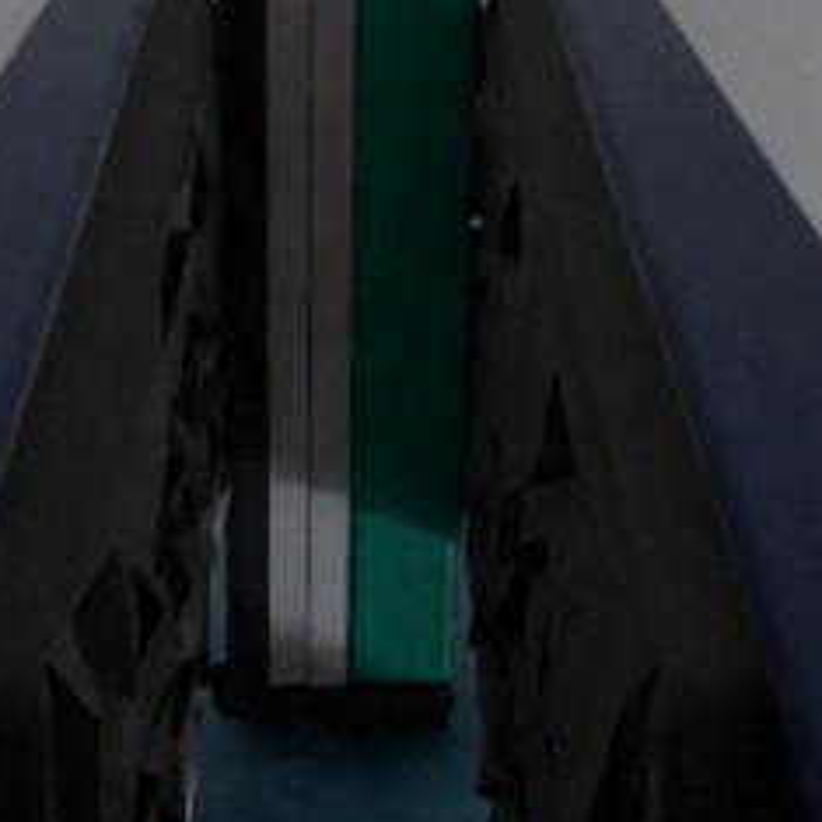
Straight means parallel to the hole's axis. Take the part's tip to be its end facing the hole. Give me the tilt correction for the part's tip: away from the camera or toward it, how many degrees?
Toward the camera, 2°
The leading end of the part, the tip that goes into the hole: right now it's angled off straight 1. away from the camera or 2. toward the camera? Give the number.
1
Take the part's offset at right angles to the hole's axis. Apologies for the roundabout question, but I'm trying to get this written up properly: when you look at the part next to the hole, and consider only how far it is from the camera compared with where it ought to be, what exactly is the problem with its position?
It's too close to the camera
